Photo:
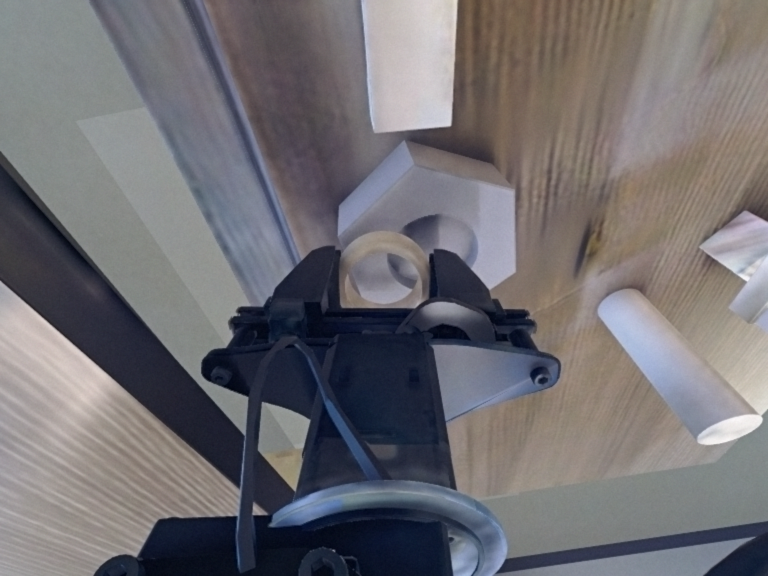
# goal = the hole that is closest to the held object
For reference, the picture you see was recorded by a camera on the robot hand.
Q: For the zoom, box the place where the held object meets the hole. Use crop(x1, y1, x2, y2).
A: crop(220, 80, 590, 450)
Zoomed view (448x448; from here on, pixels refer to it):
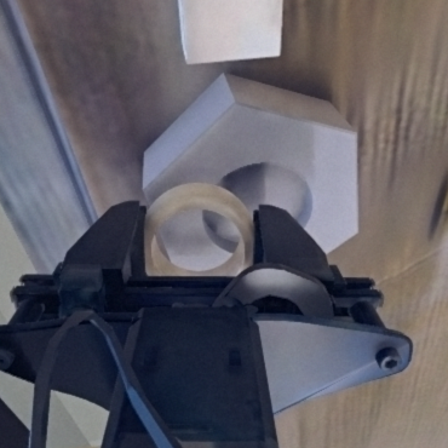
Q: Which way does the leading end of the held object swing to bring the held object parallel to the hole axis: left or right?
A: Left
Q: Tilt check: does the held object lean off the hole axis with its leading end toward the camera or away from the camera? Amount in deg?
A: 12 degrees away
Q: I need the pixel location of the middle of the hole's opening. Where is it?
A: (257, 213)
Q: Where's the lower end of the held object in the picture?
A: (197, 233)
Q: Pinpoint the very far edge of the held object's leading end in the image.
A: (209, 278)
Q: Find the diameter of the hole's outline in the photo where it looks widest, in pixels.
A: 113
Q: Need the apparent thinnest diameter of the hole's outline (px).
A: 90
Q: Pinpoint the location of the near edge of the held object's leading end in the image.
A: (184, 182)
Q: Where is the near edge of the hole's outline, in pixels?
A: (249, 164)
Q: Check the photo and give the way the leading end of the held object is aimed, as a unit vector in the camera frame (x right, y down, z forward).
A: [0.00, -0.47, 0.88]
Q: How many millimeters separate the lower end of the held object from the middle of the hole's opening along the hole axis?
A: 8.4 mm
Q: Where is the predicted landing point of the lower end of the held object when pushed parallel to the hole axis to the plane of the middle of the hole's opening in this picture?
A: (196, 220)
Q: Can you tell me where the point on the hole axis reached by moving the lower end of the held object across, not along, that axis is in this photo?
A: (261, 225)
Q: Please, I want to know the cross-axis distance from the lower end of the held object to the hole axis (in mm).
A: 24.4
